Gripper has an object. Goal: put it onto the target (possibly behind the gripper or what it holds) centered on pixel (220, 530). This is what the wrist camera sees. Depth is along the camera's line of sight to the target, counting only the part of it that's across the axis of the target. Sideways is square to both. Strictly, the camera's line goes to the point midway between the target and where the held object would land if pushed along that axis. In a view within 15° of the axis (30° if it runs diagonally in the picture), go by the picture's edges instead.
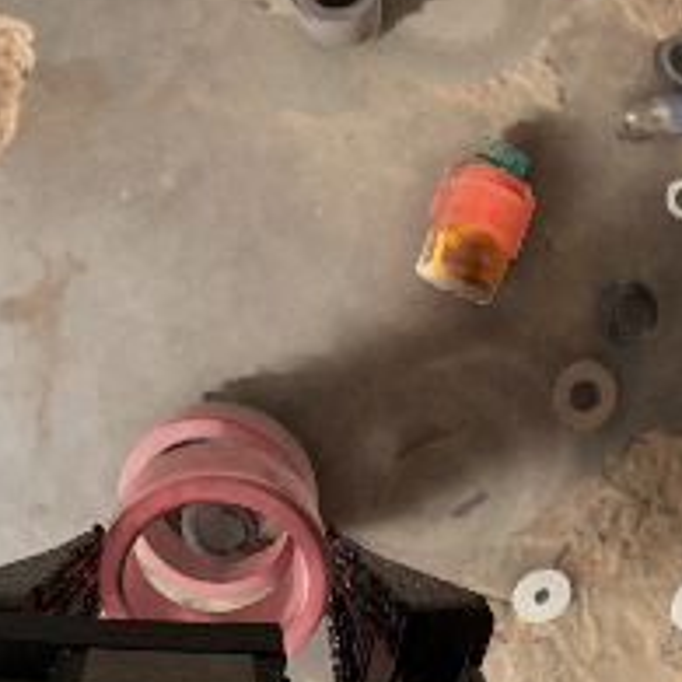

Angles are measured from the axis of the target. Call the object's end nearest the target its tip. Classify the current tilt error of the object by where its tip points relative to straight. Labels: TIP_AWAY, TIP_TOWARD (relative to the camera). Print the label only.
TIP_AWAY
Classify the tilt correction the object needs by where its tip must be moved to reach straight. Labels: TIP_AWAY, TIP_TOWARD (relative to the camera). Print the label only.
TIP_TOWARD
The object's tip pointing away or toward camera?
away
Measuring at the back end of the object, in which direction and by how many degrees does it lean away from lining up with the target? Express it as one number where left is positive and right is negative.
-12.6°
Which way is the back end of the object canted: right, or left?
It's canted right.
